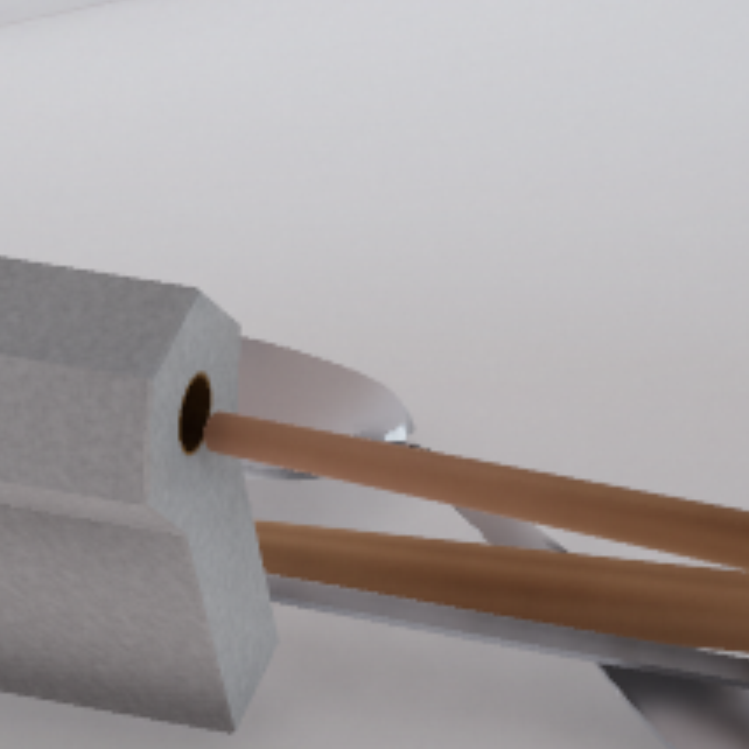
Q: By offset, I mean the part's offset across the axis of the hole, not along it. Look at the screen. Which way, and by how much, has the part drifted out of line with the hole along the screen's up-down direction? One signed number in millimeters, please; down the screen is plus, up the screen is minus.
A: +1.5 mm

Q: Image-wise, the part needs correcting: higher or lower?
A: Higher

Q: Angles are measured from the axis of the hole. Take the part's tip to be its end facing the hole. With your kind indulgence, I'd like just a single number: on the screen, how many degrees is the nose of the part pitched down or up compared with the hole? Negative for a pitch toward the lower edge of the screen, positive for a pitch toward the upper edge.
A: +2°
